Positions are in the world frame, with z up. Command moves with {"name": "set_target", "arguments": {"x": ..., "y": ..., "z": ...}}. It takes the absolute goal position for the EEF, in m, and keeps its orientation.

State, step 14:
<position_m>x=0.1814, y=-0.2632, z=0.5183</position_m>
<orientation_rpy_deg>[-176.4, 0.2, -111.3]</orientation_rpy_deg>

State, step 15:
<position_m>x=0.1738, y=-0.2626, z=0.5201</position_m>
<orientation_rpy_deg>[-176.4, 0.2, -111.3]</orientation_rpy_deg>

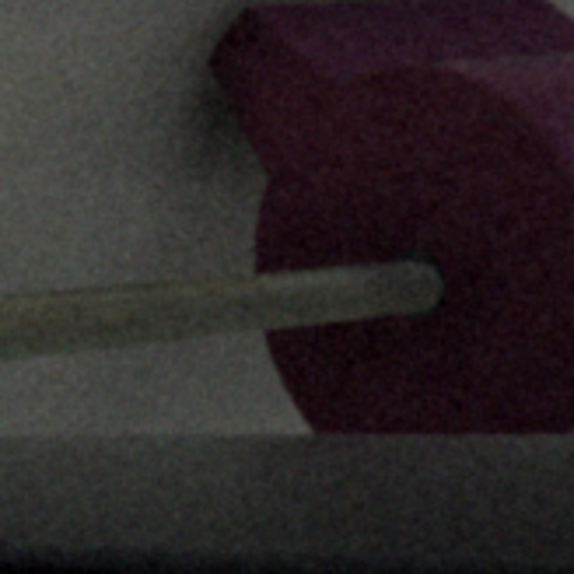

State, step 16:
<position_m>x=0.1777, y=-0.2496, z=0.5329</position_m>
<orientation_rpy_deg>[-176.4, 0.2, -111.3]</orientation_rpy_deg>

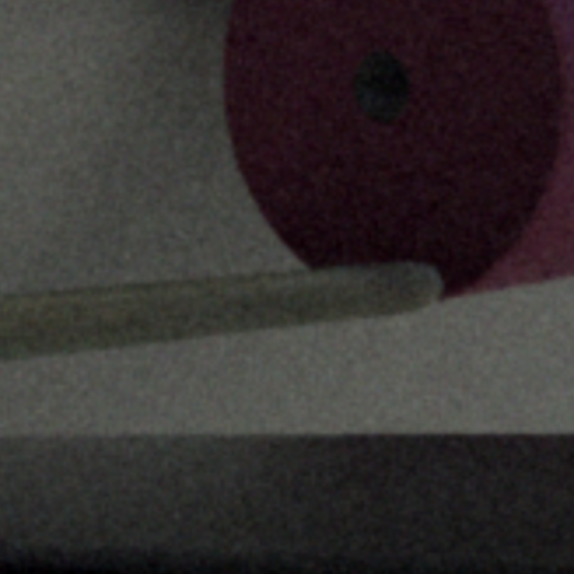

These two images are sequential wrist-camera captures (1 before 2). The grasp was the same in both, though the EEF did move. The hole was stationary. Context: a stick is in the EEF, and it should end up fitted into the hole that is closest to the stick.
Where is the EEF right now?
x=0.1777, y=-0.2496, z=0.5329
